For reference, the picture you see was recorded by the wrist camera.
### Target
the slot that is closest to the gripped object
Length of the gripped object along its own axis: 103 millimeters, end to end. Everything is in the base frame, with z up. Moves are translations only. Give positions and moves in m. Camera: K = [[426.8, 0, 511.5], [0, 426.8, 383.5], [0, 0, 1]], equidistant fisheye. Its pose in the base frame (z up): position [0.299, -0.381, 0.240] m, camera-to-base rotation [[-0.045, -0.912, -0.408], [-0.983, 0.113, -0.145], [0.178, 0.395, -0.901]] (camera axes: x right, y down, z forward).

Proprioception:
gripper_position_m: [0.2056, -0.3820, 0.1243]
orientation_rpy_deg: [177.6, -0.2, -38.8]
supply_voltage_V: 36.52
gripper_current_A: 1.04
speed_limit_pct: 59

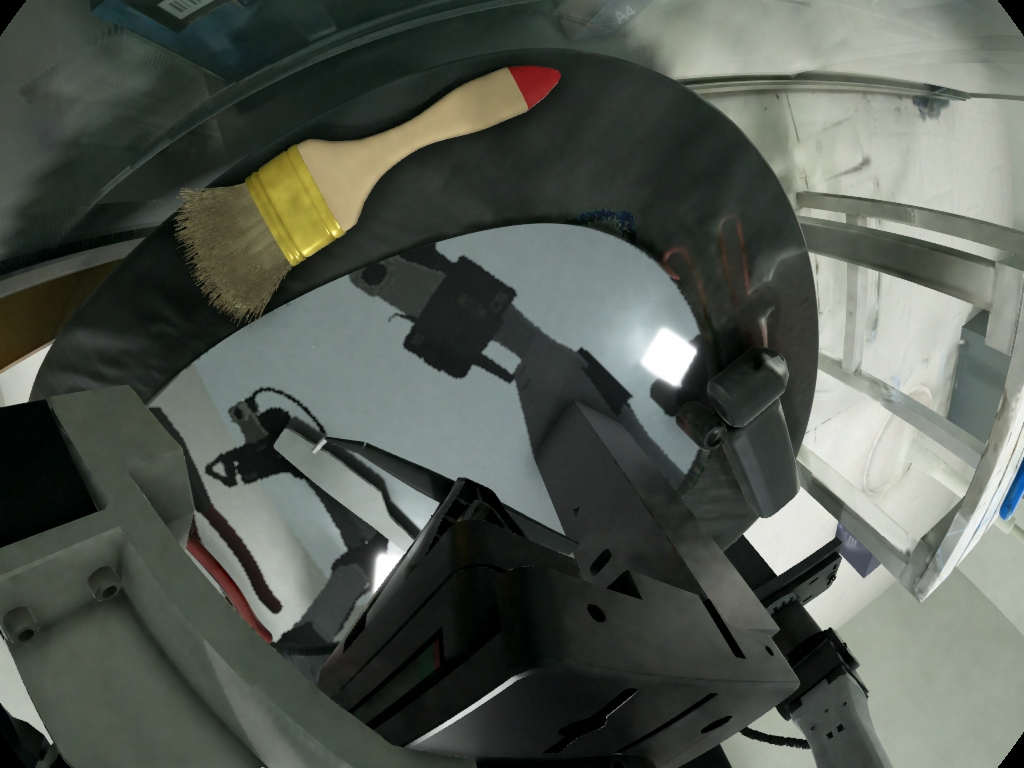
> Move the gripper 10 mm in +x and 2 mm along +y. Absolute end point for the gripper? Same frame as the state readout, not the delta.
[0.2156, -0.3800, 0.1243]
